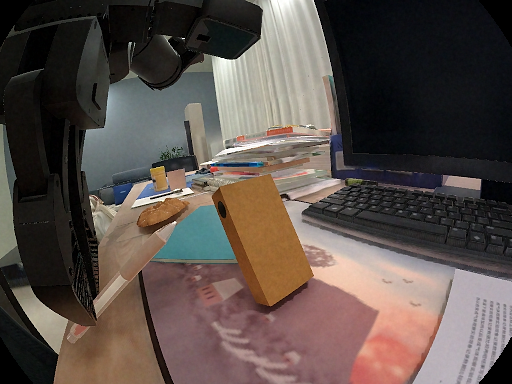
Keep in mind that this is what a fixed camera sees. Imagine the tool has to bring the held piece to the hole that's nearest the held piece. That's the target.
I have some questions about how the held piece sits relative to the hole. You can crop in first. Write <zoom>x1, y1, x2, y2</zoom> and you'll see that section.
<zoom>110, 170, 250, 310</zoom>
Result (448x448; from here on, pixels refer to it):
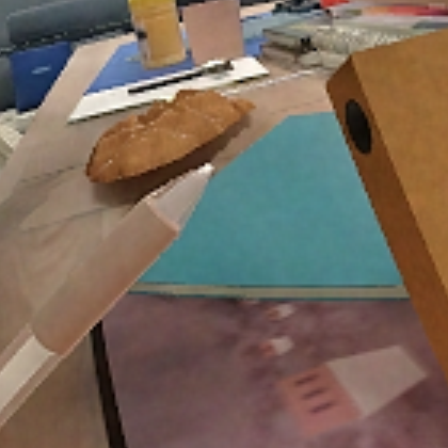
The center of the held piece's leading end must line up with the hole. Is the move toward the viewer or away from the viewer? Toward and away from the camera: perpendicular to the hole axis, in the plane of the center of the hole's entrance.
Away
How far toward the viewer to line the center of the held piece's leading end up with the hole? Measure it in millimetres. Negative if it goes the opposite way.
-5.2
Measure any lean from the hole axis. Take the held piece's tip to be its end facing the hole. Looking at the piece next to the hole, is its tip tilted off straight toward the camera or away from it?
Its tip is tilted off toward the camera.
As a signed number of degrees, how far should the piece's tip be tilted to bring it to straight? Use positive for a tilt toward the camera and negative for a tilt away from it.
-13°
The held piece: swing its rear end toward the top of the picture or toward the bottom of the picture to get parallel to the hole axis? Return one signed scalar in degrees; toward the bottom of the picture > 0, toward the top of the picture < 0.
-27
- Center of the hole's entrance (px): (358, 127)
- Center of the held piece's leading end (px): (210, 166)
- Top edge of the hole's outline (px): (350, 102)
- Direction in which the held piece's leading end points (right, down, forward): [0.66, -0.68, 0.33]
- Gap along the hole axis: 35.2 mm
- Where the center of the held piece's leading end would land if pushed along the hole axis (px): (364, 117)
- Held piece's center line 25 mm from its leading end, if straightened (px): (92, 202)
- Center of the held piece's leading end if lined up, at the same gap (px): (209, 175)
